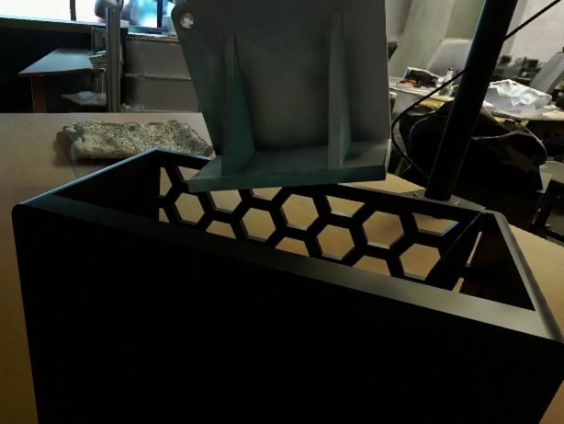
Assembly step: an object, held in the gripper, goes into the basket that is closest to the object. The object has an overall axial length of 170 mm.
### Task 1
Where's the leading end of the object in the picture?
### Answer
(290, 170)

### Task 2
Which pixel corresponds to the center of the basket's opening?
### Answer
(285, 204)

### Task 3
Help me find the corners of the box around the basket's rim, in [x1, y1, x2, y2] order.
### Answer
[50, 150, 537, 312]

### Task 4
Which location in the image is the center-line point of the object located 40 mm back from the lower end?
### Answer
(272, 22)

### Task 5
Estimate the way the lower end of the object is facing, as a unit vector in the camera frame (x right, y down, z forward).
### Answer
[0.20, 0.87, 0.44]

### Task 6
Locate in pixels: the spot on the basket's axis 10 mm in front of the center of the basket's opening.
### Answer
(290, 173)

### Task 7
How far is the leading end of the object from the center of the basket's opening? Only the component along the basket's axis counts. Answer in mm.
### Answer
10.5 mm

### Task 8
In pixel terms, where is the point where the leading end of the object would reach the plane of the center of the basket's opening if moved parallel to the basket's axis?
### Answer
(285, 203)

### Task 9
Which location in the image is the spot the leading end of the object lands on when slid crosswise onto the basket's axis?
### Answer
(290, 171)

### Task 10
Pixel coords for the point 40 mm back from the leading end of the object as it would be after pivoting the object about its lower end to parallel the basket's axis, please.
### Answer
(315, 19)

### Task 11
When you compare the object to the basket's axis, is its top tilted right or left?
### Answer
left

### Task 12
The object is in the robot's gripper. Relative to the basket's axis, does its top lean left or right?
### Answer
left

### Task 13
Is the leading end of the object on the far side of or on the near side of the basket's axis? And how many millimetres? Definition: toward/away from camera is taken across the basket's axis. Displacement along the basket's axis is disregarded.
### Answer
far side, 0.9 mm
